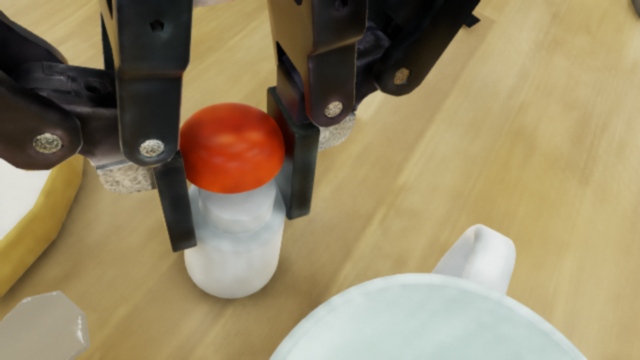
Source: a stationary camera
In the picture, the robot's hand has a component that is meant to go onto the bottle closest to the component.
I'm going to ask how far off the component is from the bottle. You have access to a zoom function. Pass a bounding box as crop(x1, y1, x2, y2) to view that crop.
crop(160, 90, 320, 250)
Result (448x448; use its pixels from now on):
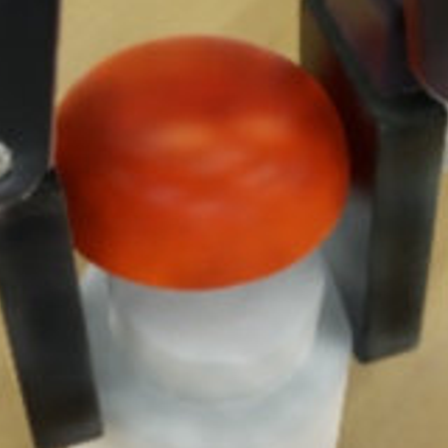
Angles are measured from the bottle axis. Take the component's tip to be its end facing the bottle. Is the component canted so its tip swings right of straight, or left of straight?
Right
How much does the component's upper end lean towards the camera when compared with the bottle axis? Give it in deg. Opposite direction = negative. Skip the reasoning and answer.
-12
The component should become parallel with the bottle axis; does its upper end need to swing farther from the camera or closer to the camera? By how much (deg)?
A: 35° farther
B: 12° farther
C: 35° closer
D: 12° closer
D
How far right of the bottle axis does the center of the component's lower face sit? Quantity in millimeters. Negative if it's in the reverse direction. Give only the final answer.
-2
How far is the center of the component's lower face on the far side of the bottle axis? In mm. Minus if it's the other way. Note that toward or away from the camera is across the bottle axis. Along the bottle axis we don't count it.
6
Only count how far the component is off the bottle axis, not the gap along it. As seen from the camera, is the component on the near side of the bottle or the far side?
far
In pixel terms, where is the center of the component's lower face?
[200, 183]
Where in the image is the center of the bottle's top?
[218, 265]
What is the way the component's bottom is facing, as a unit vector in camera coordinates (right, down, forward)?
[-0.09, 0.69, 0.72]
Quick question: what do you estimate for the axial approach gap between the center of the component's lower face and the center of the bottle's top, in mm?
6
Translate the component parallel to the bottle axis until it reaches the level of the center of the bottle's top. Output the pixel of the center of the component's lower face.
[198, 215]
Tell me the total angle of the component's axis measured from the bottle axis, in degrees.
13
